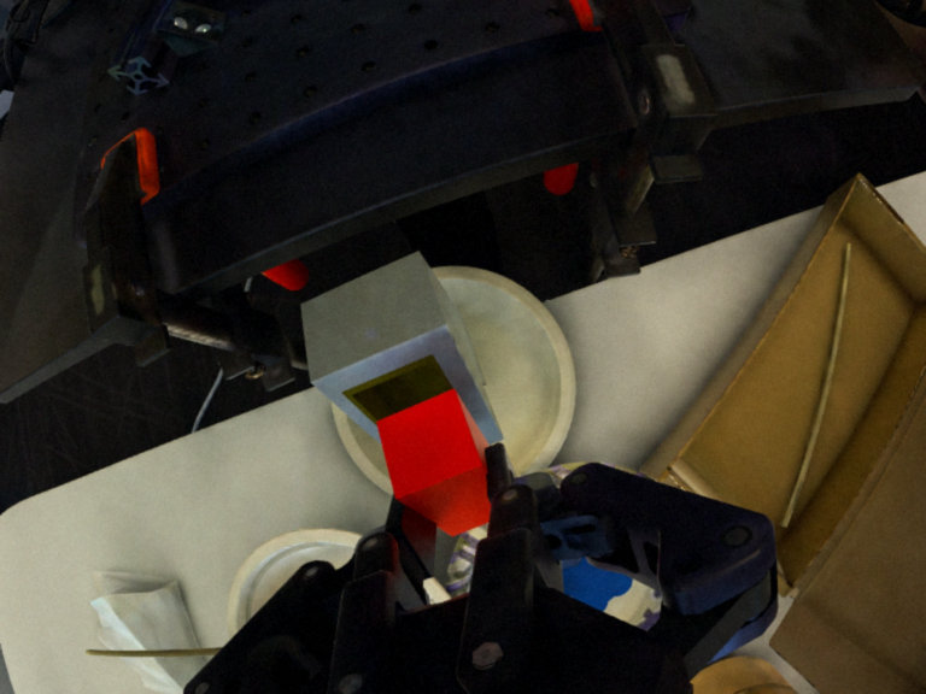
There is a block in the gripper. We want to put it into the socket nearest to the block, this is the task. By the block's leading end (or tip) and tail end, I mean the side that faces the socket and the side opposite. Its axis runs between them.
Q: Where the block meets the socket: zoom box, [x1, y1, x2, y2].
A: [320, 270, 560, 510]
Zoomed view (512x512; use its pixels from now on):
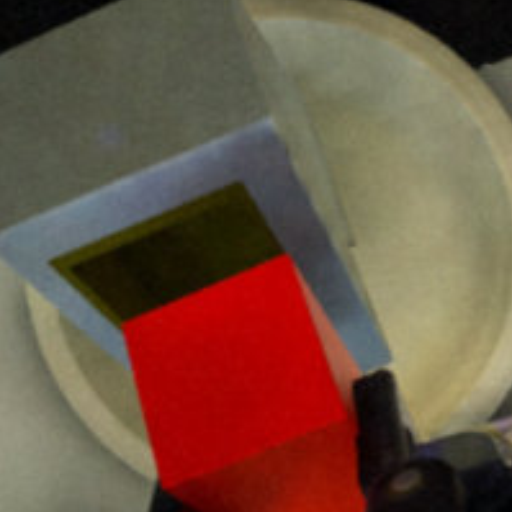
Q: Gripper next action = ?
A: Tilt the block's tail end 3 degrees farther from the camera, pivoting on its leading end. Move the block 0.58 cm left and 0.22 cm farther from the camera. Then guide it straight in.
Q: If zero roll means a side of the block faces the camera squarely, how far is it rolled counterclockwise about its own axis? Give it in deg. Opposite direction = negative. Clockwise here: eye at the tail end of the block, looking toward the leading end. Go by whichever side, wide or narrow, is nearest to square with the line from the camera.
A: +10
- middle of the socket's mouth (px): (211, 305)
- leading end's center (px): (261, 361)
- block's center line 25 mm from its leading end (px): (302, 484)
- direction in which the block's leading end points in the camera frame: [-0.30, -0.74, 0.61]
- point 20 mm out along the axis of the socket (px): (240, 399)
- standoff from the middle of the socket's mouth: 1.49 cm
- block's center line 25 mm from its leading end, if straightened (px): (303, 487)
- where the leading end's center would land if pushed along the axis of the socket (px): (239, 291)
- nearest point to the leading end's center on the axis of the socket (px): (232, 375)
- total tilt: 3 degrees
